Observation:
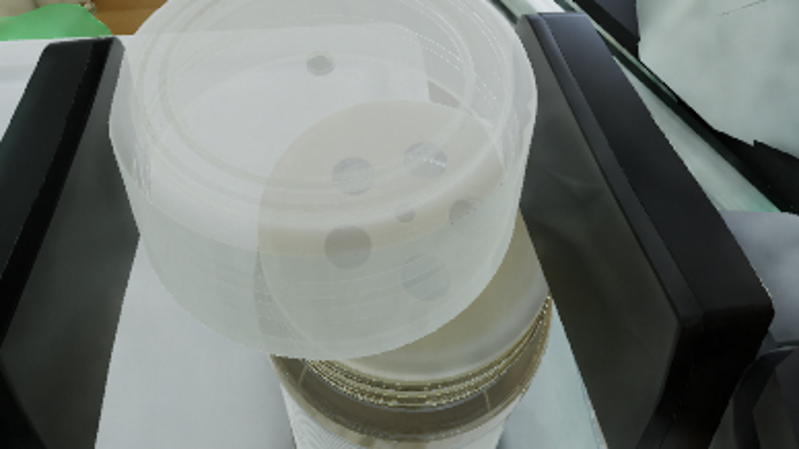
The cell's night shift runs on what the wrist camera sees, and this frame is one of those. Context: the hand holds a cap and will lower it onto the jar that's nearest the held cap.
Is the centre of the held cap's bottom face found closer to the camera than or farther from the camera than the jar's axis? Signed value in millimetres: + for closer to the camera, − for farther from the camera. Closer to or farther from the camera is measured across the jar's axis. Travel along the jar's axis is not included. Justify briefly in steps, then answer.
Leading end at (326, 175), jar at (404, 212)
Gap along the axis ≈ 12.6 mm
Pushed straight on, it lands at (330, 228)
Its miss has a component of 17.6 px closer to the camera
Scale that way ≈ 6.91 px/mm
Offset = 17.6 / 6.91 = 2.5 mm
Answer: +2.5
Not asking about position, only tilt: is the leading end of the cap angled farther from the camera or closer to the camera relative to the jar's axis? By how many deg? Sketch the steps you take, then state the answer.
Leading end at (326, 175)
10 mm back along its center line: (323, 115)
If it were straight, that would be at (322, 123)
The difference has a component of 8.3 px farther from the camera
At about 7.39 px/mm, that's 8.3 / 7.39 = 1.1 mm
Its top leans asin(1.1 / 10) = 6° that way, so its leading end points closer to the camera
Answer: closer, 6°
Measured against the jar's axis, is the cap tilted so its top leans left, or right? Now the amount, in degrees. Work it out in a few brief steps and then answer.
Leading end at (326, 175)
10 mm back along its center line: (323, 115)
If it were straight, that would be at (322, 123)
The difference has a component of 0.8 px right
At about 9.12 px/mm, that's 0.8 / 9.12 = 0.1 mm
Its top leans asin(0.1 / 10) = 1° that way, so its leading end points left
Answer: right, 1°
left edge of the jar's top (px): (255, 210)
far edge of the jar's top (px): (398, 94)
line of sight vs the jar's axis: 30°
